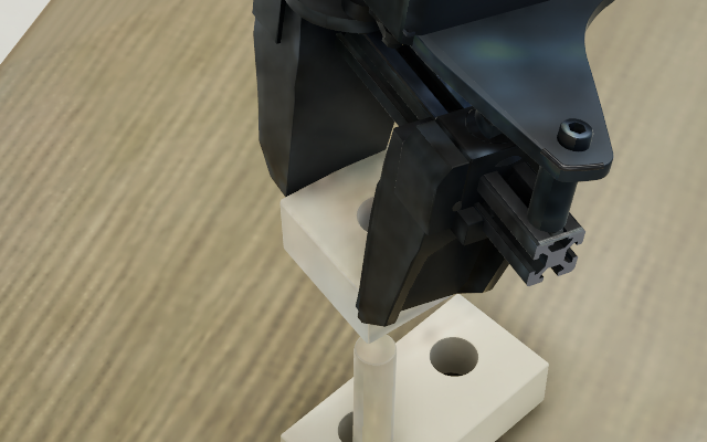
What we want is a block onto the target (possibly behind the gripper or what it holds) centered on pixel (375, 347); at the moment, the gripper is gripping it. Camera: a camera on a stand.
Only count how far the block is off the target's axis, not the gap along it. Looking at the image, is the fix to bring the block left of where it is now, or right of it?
The fix is to bring it left.
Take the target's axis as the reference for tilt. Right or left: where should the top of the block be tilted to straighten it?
right
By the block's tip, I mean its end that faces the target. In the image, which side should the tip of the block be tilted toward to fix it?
Left
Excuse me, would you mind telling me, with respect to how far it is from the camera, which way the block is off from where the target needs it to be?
Too near the camera
